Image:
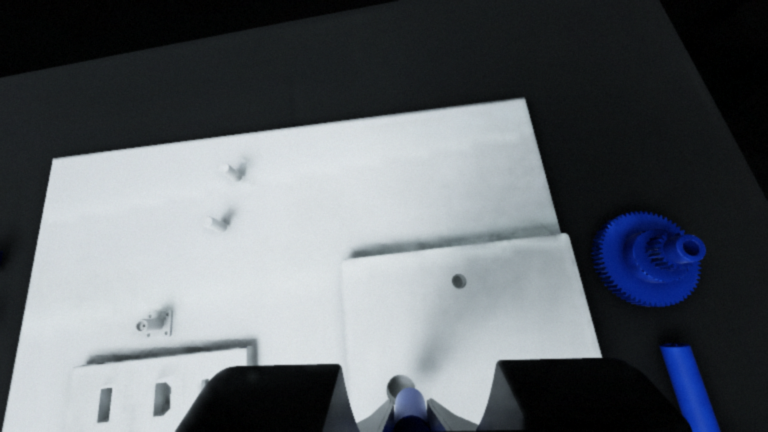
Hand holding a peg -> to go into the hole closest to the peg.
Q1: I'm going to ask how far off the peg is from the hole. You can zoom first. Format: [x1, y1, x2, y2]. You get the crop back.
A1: [370, 322, 480, 432]
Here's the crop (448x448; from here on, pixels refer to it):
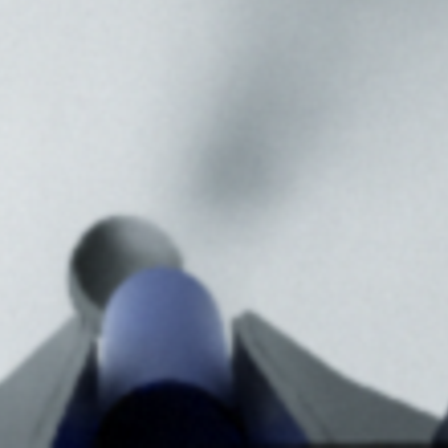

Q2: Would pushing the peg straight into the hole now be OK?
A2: No. Shift the peg 4.9 mm left and 1.9 mm up in the image. Then push it straight in.

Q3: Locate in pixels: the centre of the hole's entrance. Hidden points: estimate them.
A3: (126,279)

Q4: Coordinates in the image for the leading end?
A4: (163,332)

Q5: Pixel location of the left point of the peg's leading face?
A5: (103,331)

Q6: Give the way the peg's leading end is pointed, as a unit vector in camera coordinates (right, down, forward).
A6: [0.06, 0.29, 0.96]

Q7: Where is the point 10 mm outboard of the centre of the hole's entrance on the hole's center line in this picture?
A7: (126,298)

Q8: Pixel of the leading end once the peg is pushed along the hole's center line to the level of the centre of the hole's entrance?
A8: (161,294)
